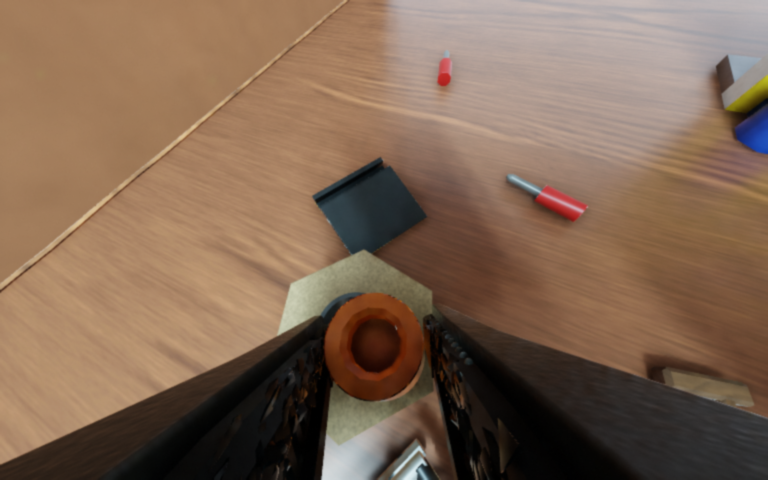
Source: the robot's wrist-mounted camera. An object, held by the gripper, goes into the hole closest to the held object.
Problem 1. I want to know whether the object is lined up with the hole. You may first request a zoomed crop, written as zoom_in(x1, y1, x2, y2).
zoom_in(250, 210, 520, 480)
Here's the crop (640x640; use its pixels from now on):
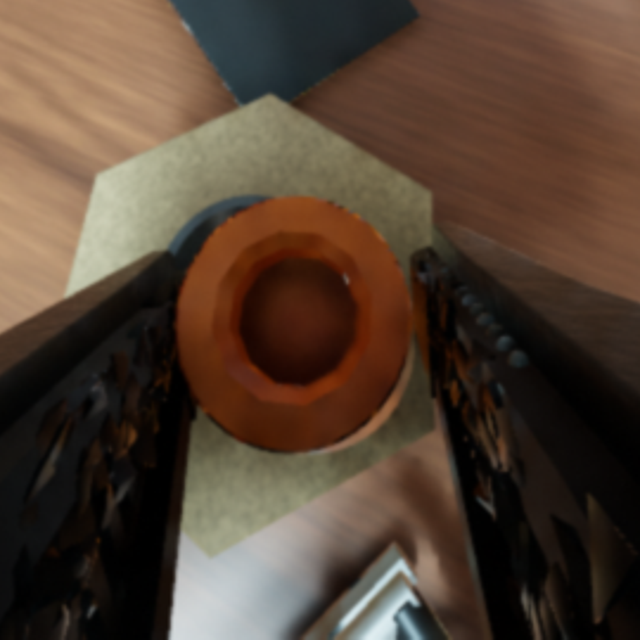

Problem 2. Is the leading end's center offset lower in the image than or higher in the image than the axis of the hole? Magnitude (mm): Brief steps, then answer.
Leading end at [312, 332], hole at [244, 285]
Gap along the axis ≈ 21.3 mm
Pushed straight in, it lands at [323, 339]
Its miss has a component of 54.4 px toward the bottom of the picture
Scale that way ≈ 5.82 px/mm
Offset = 54.4 / 5.82 = 9.3 mm
Answer: lower, 9.3 mm
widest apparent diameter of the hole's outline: 175 px
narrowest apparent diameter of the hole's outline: 158 px
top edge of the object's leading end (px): [313, 230]
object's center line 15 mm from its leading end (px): [303, 323]
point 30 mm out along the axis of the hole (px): [204, 258]
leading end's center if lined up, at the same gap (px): [218, 267]
